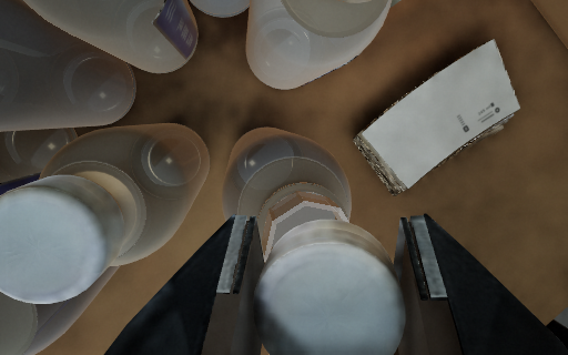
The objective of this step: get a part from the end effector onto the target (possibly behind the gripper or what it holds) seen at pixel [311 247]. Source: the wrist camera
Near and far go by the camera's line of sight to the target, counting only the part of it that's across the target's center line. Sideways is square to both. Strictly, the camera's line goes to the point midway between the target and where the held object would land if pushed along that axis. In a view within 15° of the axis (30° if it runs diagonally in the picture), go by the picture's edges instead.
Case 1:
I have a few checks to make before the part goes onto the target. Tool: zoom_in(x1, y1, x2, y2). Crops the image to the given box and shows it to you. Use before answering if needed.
zoom_in(190, 120, 420, 350)
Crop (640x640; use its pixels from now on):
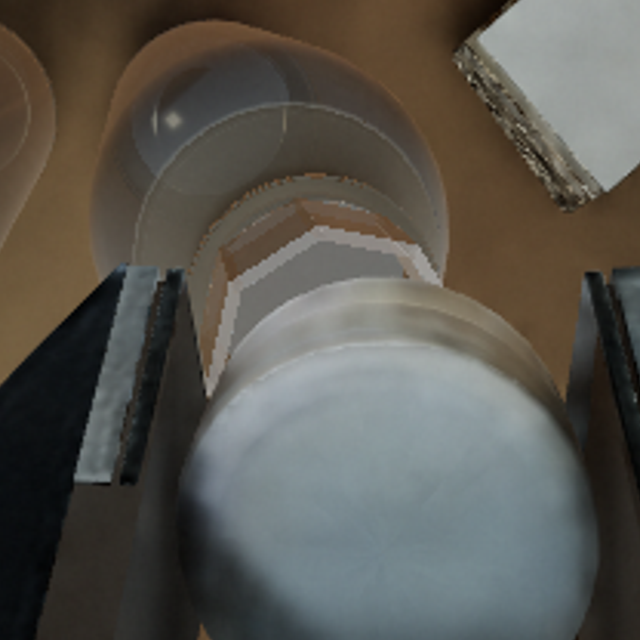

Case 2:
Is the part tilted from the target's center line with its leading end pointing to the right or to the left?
Right

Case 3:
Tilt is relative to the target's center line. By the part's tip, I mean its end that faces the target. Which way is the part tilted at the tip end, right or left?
Right

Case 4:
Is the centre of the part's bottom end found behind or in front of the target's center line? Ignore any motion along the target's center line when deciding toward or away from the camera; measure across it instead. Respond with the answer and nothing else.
Behind

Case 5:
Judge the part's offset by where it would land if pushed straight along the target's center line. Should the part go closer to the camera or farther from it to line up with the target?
Closer

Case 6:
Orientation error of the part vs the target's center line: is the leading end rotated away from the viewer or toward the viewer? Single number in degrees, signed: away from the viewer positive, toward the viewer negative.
7

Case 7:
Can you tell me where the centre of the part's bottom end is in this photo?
(384, 451)

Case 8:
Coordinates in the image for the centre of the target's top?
(339, 356)

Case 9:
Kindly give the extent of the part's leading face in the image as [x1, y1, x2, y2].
[206, 274, 570, 620]

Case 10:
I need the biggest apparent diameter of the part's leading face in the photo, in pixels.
368 px

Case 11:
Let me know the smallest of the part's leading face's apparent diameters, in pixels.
343 px

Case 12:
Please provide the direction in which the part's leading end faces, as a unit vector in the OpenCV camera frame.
[0.13, -0.14, 0.98]

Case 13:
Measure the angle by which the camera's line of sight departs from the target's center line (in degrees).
22°

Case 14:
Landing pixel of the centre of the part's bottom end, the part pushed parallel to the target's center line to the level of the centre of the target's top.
(355, 397)

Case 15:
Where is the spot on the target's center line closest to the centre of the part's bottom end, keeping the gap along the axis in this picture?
(366, 405)
